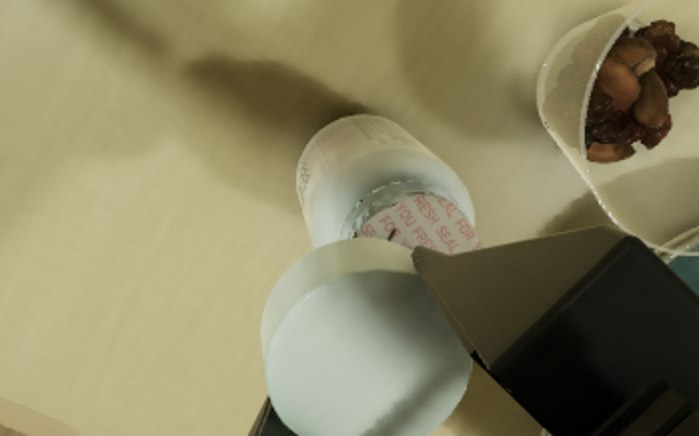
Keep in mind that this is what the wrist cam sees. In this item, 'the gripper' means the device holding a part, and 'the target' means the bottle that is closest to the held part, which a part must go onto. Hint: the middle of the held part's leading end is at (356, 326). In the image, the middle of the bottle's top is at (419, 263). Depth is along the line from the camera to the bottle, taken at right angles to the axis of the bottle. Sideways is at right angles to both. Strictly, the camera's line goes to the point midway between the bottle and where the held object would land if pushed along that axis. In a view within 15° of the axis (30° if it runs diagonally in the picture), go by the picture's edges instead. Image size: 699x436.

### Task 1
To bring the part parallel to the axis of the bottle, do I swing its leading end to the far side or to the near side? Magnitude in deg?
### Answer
far side, 1 degree
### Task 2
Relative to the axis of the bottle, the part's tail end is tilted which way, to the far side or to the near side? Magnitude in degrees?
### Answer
far side, 1 degree
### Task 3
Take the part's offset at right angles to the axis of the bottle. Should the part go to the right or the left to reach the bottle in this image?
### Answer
The right
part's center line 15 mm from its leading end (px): (369, 362)
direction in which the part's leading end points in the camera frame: [-0.12, -0.24, 0.96]
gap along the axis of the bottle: 2.27 cm
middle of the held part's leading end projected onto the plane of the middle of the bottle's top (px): (342, 284)
